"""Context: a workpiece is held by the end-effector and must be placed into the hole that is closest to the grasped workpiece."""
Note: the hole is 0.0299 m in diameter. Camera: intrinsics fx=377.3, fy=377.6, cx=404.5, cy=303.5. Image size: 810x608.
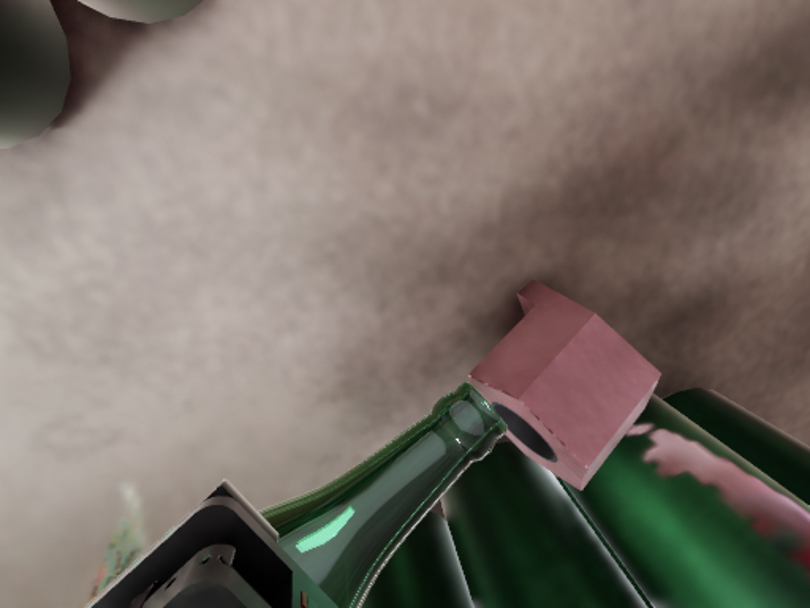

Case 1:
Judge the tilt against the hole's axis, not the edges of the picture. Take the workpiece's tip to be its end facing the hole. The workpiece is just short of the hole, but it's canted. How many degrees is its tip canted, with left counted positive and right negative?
-5.6°
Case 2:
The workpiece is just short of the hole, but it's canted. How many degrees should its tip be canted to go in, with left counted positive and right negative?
+5.6°
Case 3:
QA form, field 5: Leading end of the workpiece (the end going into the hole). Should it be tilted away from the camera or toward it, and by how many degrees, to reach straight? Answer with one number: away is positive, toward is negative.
9.4°
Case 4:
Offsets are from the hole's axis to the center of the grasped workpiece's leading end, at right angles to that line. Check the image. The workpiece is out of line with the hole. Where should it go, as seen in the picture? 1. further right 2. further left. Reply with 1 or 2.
1
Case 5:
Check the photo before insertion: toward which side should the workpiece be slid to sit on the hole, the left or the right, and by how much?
The right, 17.3 mm
